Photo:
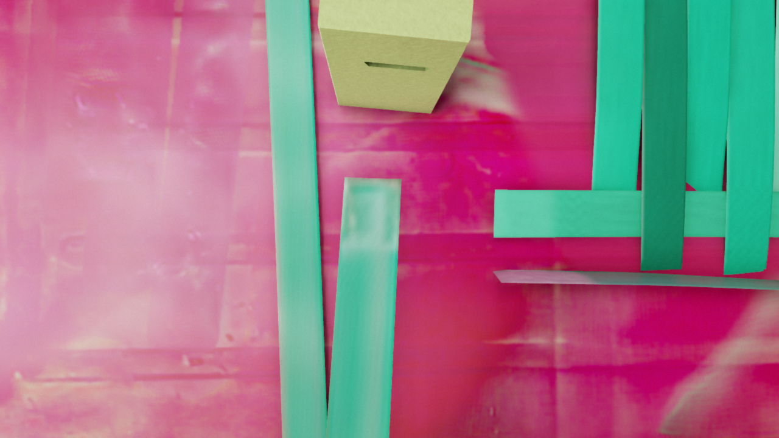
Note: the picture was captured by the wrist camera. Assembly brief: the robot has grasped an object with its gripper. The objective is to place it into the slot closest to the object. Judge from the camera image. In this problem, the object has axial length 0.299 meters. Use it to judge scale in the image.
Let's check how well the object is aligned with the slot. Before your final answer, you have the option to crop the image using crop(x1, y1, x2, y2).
crop(170, 0, 580, 410)
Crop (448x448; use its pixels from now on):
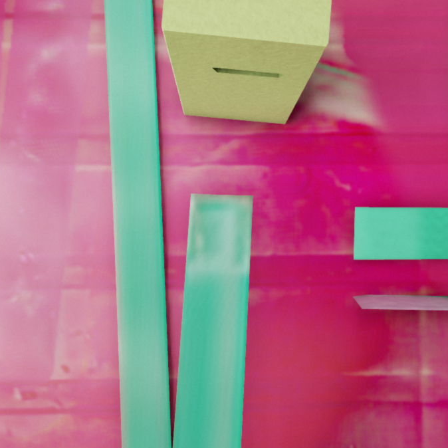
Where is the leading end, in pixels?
[222, 193]
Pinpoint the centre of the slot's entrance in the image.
[248, 73]
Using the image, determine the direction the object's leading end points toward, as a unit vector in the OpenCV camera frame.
[0.06, -0.98, 0.18]
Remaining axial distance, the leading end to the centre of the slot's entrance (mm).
29 mm
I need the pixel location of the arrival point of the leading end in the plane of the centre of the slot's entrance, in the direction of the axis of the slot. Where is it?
[231, 80]
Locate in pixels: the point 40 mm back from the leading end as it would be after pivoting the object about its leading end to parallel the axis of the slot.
[209, 353]
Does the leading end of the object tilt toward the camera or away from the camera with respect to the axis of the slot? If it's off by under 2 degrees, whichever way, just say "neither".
away
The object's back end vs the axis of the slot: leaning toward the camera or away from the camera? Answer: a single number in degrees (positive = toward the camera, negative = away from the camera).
9
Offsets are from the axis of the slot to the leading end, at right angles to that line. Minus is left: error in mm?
-4 mm
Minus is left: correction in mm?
4 mm
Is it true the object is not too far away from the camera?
No
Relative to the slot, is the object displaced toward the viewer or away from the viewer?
Away from the viewer
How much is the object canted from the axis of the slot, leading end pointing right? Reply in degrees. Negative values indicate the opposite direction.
-1
